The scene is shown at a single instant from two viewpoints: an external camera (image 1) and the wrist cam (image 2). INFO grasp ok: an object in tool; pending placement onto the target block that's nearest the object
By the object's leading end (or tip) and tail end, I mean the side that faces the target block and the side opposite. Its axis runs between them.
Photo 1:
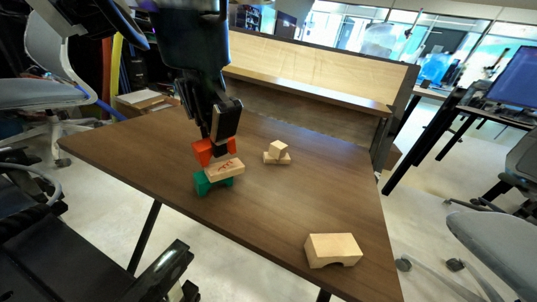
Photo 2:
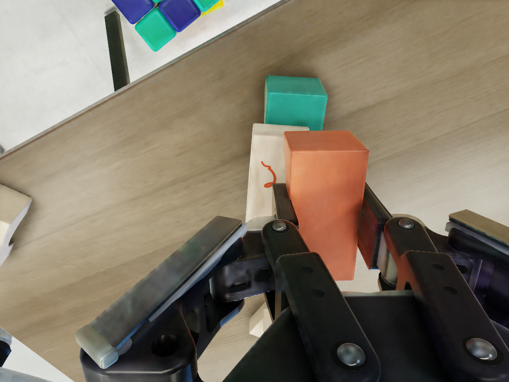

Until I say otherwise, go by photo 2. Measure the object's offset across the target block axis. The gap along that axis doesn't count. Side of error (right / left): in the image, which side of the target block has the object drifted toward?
Right
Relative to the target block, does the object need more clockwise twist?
Yes.
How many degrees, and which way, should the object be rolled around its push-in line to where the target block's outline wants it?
5° clockwise.
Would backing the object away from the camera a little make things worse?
No
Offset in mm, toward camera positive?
4.0 mm
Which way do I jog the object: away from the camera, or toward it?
away
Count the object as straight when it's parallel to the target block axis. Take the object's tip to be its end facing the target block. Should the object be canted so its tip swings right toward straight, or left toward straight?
Right
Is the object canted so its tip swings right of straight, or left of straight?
Left
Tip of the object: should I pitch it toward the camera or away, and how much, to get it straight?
Toward, 9°
